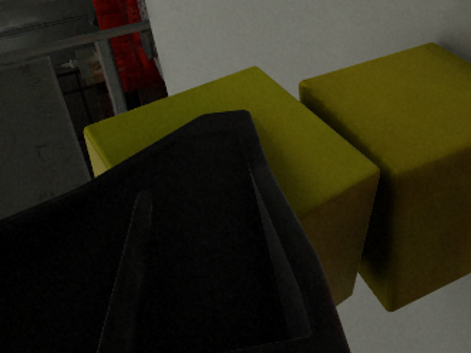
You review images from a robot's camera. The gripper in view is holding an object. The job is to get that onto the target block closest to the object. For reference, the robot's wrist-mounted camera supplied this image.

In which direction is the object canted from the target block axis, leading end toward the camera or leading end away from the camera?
Away

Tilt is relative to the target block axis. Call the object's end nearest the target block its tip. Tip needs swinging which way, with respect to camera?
Toward the camera.

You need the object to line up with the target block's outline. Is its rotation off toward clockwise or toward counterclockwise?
It's off toward clockwise.

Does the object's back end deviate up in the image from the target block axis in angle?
No

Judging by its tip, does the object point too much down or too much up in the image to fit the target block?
up

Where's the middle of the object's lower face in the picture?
(305,178)

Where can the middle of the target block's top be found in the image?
(339,192)

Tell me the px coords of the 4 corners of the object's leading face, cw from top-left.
(256,62), (384,168), (354,295), (253,184)

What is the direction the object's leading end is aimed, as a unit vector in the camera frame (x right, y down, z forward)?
[0.80, -0.32, 0.50]

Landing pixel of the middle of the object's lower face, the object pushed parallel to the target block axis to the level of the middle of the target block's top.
(331,168)
